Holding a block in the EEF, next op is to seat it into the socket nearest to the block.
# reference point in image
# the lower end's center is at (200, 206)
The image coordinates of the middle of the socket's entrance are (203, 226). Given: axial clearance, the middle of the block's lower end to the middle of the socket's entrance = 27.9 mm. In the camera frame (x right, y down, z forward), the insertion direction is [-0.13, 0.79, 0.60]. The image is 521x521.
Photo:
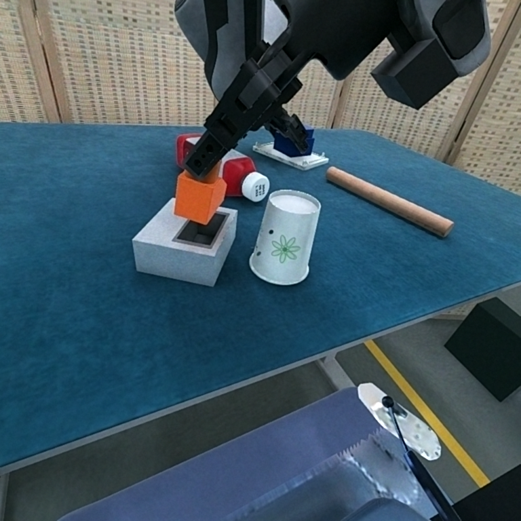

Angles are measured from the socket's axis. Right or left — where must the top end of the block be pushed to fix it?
It must be pushed to the left.
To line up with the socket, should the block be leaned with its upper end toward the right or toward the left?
Its upper end should be leaned toward the left.
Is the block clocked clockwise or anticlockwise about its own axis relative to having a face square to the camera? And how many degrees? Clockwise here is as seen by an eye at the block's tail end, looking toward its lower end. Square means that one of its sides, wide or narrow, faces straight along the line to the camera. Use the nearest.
clockwise, 14°
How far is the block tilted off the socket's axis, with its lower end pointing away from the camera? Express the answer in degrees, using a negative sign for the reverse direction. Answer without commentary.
0
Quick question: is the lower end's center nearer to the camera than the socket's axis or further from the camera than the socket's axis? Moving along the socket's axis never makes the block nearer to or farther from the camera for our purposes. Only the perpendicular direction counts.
nearer
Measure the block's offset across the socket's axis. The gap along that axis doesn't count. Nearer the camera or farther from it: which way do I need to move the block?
Farther from it.
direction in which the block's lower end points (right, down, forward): [-0.27, 0.78, 0.56]
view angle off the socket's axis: 59°
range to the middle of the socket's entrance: 33.8 cm
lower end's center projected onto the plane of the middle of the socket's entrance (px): (200, 229)
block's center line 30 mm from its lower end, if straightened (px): (201, 178)
